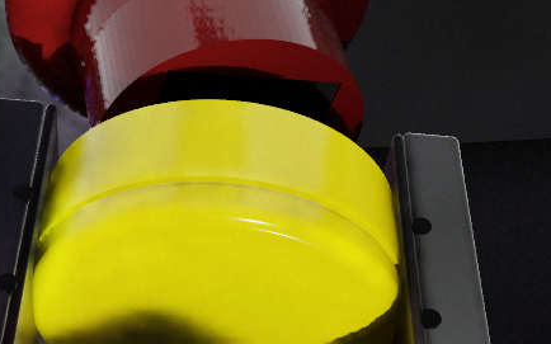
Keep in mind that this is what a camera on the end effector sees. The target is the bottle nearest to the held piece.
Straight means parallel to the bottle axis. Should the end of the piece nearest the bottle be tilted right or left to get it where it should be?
left
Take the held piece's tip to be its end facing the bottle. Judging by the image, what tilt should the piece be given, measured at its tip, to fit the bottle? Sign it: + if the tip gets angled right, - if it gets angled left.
-13°
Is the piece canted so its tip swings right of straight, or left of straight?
Right
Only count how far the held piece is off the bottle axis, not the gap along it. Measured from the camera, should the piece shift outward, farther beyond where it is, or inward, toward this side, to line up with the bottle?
Inward
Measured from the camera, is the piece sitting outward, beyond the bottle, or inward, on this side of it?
Outward
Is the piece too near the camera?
No
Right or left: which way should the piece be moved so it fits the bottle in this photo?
right
